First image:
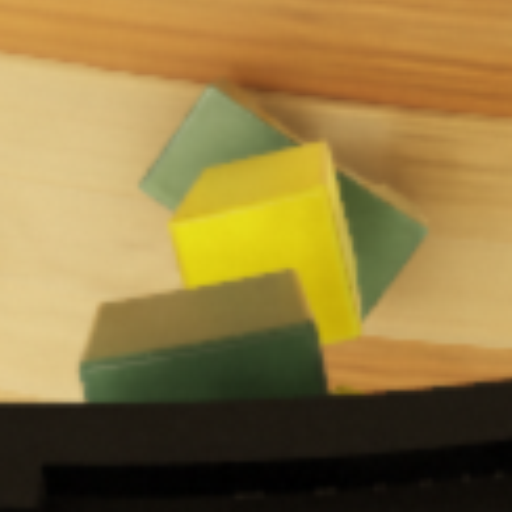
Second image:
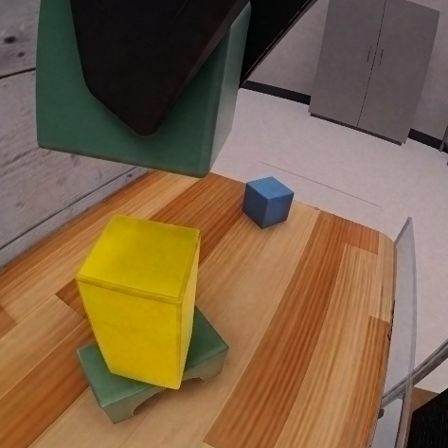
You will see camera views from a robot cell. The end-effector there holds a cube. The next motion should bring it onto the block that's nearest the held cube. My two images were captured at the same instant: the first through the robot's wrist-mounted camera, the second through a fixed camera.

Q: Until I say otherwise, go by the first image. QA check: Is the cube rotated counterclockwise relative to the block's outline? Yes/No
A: No

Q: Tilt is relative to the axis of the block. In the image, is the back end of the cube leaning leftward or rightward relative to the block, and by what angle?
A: Rightward, 6°

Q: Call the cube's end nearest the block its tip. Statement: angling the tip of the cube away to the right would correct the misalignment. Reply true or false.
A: true

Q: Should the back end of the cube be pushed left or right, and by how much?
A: Left, 6°

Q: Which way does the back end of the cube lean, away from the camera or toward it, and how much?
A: Toward the camera, 2 degrees.

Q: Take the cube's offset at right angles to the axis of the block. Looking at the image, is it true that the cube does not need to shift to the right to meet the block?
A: No

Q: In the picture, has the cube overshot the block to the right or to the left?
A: It has overshot to the left.

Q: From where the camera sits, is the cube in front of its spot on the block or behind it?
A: behind
